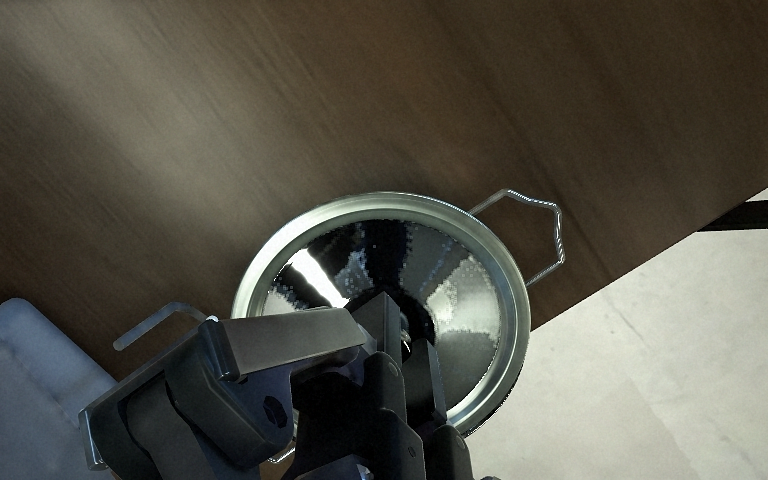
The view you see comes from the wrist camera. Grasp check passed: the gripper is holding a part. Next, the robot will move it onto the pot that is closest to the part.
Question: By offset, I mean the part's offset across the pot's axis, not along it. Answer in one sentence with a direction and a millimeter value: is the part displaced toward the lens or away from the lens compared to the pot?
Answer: It is displaced 6.4 mm toward the lens.
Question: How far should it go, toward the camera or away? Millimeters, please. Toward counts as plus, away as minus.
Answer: -6.4 mm
